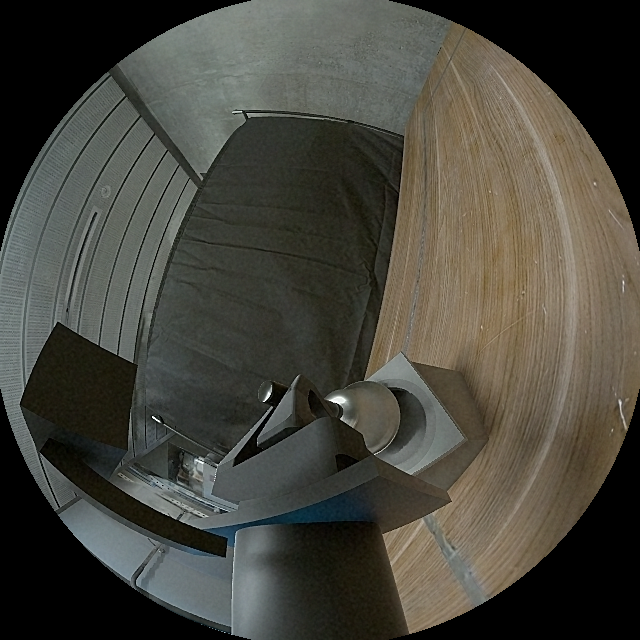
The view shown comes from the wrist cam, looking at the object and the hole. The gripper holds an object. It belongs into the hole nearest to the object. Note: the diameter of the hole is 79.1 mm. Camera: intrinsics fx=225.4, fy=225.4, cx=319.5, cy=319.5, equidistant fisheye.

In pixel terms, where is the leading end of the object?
[362, 418]
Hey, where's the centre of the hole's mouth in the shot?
[386, 426]
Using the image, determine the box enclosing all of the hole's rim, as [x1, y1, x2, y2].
[350, 387, 426, 467]
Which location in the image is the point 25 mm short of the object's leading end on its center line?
[350, 416]
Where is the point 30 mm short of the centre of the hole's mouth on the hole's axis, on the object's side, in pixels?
[372, 422]
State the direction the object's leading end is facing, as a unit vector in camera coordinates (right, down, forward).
[0.57, 0.45, 0.69]
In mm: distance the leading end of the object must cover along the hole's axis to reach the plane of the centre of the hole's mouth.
6.4 mm
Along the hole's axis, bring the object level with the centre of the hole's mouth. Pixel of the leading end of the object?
[365, 419]
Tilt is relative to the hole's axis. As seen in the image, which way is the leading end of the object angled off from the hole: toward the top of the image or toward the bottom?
top
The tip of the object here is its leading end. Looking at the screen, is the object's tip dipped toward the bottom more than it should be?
No
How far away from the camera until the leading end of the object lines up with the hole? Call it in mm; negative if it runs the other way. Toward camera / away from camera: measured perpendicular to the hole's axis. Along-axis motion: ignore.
-24.4
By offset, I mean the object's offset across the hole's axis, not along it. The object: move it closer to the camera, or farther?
Closer
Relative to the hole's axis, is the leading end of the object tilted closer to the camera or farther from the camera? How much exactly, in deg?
5.1° farther
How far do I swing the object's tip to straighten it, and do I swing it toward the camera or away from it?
5.1°, toward the camera
